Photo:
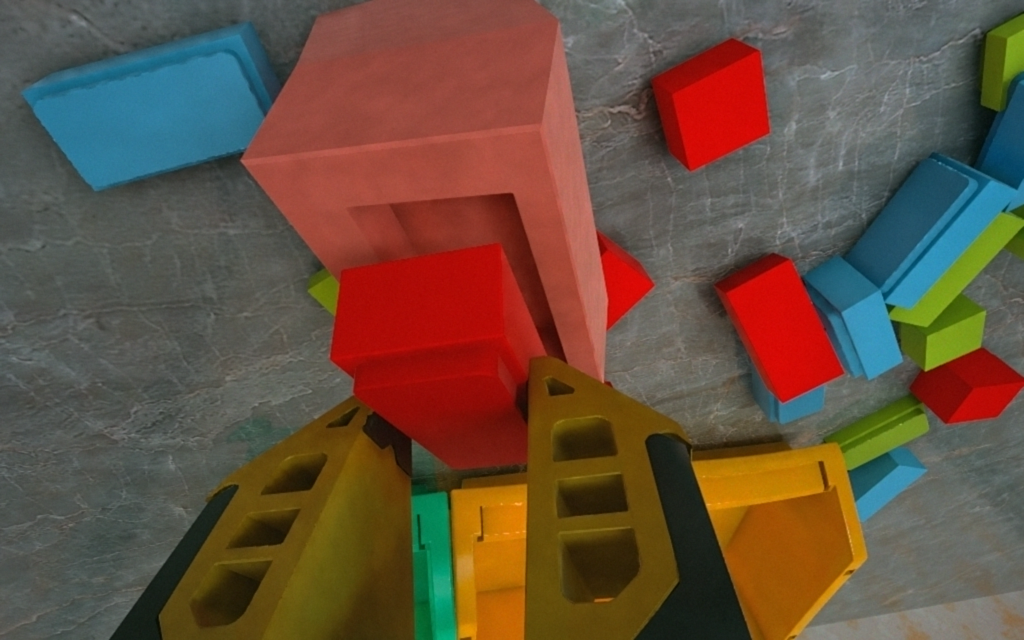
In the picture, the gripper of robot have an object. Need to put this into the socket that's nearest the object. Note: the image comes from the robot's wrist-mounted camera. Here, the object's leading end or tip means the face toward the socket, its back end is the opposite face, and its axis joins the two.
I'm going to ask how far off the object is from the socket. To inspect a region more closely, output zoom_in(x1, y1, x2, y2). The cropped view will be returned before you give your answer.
zoom_in(290, 0, 750, 460)
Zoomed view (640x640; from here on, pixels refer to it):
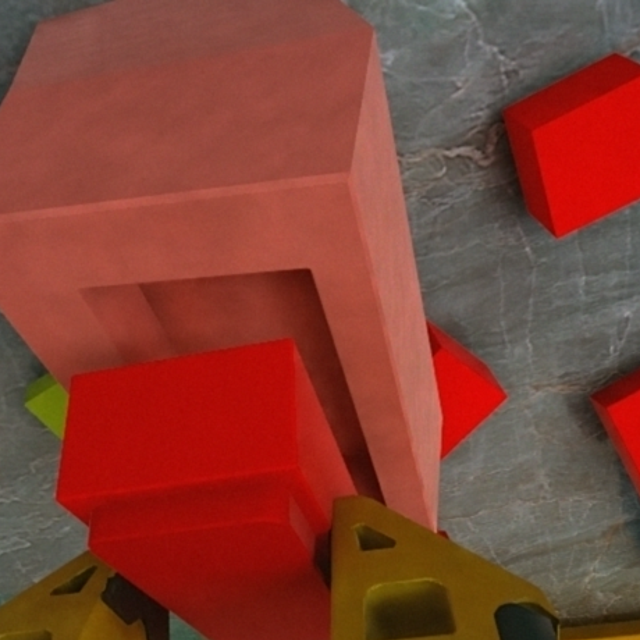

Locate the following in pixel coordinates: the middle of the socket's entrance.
(257, 417)

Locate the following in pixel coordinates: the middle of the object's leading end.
(248, 462)

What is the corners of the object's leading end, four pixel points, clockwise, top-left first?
(70, 374), (292, 336), (369, 522), (220, 541)

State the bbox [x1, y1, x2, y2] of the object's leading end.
[70, 336, 369, 541]

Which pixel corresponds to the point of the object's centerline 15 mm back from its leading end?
(247, 545)

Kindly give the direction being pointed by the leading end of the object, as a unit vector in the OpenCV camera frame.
[-0.04, -0.87, 0.49]

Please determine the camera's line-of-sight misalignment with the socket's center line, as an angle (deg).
56

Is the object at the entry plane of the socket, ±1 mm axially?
no

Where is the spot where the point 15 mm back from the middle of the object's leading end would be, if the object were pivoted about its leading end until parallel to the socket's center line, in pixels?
(231, 542)

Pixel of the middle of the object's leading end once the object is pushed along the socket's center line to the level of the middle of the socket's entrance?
(259, 406)

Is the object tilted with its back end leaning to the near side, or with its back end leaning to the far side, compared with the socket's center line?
far side

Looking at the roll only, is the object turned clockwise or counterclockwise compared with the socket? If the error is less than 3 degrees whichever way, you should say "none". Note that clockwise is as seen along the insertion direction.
none

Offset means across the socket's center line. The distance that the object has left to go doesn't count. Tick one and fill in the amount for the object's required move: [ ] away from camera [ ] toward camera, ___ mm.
Away from camera, 3.7 mm

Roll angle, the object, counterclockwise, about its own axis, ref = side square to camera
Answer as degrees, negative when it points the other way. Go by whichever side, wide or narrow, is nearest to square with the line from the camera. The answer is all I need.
+17

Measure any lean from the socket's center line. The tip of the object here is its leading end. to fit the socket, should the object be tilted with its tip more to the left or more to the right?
right

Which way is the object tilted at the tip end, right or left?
Left
